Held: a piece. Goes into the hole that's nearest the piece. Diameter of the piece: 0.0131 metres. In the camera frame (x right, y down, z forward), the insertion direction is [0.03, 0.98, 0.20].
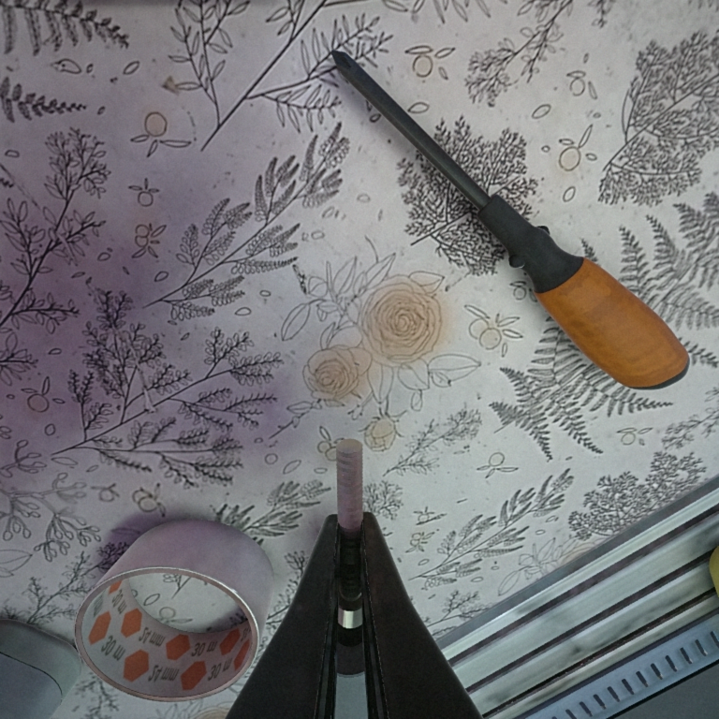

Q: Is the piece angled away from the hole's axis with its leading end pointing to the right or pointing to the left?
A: left
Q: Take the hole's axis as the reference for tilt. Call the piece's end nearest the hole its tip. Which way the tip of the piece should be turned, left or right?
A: It should be turned to the right.
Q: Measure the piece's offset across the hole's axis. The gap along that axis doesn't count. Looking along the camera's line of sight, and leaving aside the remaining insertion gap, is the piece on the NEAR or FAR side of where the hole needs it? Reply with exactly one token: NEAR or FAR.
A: NEAR
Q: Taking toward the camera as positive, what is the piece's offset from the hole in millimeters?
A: 5 mm
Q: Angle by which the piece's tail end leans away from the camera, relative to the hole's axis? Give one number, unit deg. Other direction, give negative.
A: 0
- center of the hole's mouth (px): (350, 619)
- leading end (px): (351, 606)
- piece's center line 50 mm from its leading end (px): (349, 481)
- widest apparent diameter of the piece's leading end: 43 px
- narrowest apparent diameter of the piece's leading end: 37 px
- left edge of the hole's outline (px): (330, 622)
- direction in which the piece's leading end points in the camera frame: [0.00, 0.98, 0.20]
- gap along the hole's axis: 15 mm
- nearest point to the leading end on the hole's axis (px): (349, 589)
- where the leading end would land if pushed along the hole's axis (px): (352, 637)
